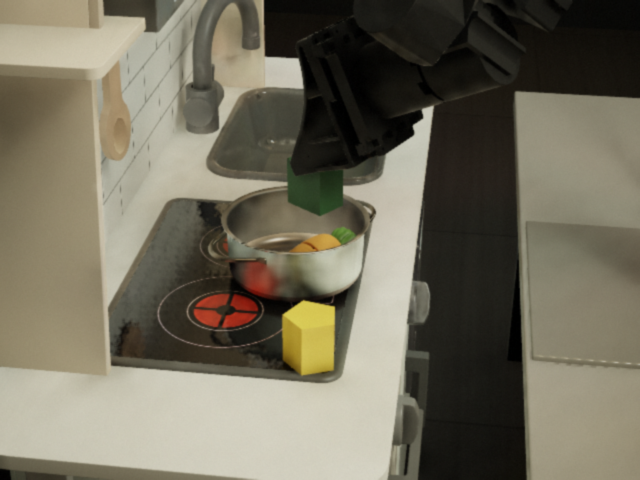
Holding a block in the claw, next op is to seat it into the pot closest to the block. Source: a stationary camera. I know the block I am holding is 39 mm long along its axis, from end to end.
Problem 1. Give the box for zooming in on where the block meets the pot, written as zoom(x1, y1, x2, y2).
zoom(150, 70, 460, 380)
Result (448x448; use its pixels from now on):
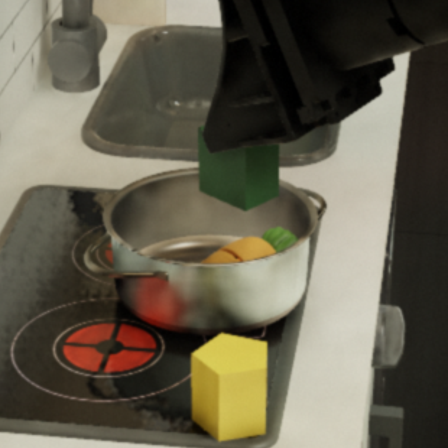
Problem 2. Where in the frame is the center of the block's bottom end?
[238, 193]
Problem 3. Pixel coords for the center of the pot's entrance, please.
[210, 213]
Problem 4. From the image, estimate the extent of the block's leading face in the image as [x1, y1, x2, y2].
[199, 176, 279, 211]
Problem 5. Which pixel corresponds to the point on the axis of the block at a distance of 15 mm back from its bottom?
[238, 169]
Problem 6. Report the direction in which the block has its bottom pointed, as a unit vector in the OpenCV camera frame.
[0.01, 0.88, 0.47]
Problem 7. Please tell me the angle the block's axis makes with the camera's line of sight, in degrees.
64
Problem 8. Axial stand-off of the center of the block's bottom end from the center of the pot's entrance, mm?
16.5 mm
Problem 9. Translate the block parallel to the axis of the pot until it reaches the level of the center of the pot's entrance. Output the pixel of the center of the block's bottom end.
[238, 219]
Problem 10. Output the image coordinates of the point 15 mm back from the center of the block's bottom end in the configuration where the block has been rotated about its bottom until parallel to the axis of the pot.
[239, 169]
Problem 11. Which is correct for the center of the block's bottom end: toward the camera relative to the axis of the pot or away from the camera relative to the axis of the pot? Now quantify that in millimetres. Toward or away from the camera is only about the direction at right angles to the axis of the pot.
7.4 mm toward
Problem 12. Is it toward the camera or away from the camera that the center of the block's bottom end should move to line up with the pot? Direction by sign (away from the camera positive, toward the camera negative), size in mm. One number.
+7.4
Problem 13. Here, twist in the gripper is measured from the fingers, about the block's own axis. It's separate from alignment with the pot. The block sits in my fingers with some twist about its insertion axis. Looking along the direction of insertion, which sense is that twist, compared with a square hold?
Clockwise
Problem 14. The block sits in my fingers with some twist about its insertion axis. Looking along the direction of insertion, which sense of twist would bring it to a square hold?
Counterclockwise
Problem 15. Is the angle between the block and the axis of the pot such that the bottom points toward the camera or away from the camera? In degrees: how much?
0 degrees
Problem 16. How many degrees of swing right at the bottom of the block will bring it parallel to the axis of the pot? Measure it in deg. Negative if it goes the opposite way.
-1
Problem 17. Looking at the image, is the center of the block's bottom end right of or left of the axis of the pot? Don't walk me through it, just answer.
right
